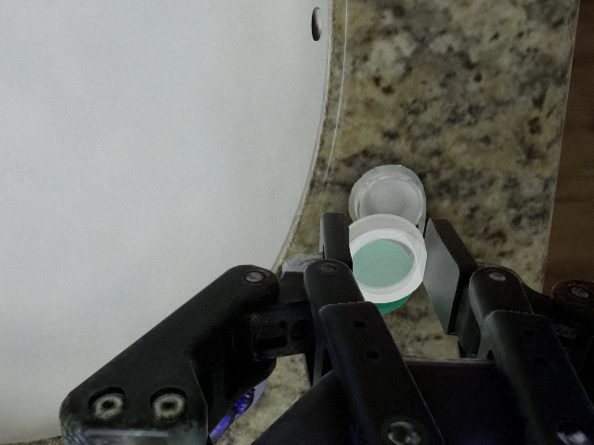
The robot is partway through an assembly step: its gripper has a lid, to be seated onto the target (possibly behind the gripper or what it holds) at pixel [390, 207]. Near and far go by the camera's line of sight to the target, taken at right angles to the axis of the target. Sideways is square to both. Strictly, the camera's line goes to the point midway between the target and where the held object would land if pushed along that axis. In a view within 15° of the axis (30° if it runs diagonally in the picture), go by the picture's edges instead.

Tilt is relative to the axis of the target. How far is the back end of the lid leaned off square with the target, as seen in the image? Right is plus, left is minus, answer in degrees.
-7°
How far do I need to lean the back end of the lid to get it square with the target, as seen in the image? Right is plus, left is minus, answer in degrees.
7°
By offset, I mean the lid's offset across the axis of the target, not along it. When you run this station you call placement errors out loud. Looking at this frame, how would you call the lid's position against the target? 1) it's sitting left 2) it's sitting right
1
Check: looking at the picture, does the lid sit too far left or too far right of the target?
Too far left
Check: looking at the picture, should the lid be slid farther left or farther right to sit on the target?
Farther right
